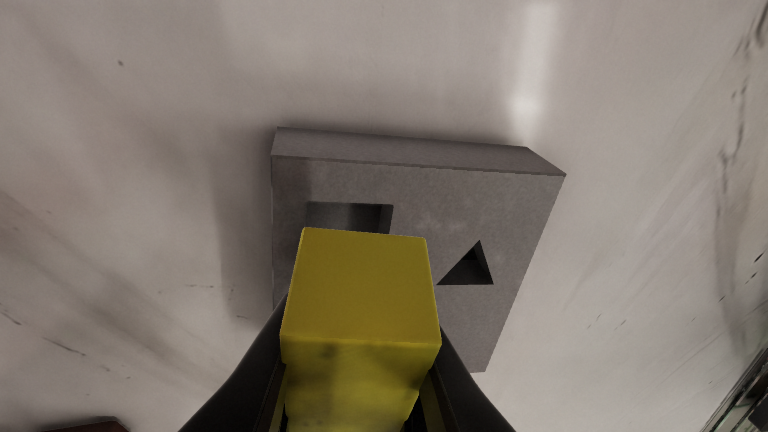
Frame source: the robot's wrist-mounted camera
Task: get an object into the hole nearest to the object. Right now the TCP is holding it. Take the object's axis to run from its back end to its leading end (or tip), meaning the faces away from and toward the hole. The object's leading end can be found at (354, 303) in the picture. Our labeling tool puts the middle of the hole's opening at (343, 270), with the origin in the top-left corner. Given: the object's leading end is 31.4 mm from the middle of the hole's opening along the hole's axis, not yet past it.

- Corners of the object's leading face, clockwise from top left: (302, 224), (426, 235), (390, 356), (302, 352)
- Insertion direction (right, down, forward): [-0.18, -0.50, 0.85]
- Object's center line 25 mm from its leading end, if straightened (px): (366, 379)
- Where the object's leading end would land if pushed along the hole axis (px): (345, 242)
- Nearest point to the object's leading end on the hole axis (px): (351, 335)
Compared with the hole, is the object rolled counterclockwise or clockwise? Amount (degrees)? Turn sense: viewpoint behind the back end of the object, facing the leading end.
Counterclockwise, 1°
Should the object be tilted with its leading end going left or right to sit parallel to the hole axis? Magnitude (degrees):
Left, 9°
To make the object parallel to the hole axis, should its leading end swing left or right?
Left
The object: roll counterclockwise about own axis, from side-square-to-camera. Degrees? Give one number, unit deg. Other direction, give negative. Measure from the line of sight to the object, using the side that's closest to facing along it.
-4
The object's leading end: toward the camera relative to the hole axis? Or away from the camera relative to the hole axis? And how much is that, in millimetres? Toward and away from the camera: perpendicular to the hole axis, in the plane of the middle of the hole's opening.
Toward, 13 mm
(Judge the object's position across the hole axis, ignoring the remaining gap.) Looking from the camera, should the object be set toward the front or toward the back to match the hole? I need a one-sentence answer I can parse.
It should be set toward the back.
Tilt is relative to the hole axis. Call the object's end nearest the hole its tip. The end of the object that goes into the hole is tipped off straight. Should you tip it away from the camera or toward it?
away
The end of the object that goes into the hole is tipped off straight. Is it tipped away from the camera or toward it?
toward
